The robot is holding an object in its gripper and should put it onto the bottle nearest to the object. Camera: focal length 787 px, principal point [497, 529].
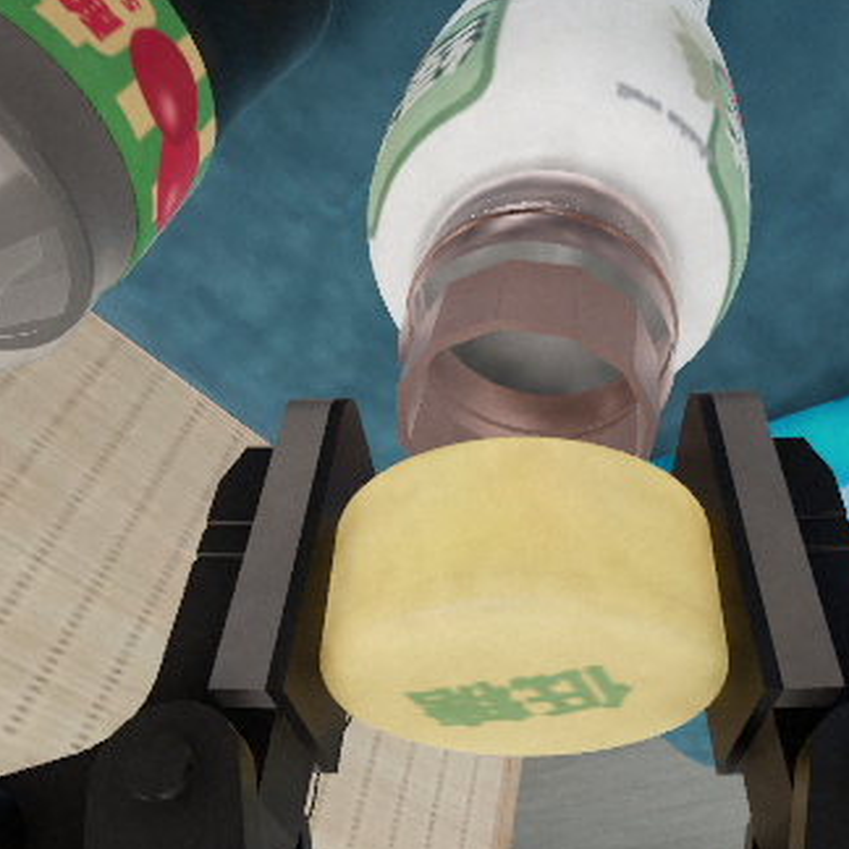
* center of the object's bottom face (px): [522, 553]
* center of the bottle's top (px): [523, 432]
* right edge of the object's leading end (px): [702, 561]
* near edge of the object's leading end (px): [545, 435]
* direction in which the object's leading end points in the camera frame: [0.01, -0.83, 0.55]
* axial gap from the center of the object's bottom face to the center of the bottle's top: 21.9 mm
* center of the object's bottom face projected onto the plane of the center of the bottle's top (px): [540, 423]

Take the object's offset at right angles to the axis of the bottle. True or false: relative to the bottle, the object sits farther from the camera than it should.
False

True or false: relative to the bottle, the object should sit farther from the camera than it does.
True

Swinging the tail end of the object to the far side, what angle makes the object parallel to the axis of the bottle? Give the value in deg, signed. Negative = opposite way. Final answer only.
-7

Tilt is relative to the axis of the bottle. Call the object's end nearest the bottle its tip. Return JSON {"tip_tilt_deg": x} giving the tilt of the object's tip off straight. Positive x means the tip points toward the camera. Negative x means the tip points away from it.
{"tip_tilt_deg": 7}
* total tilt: 10°
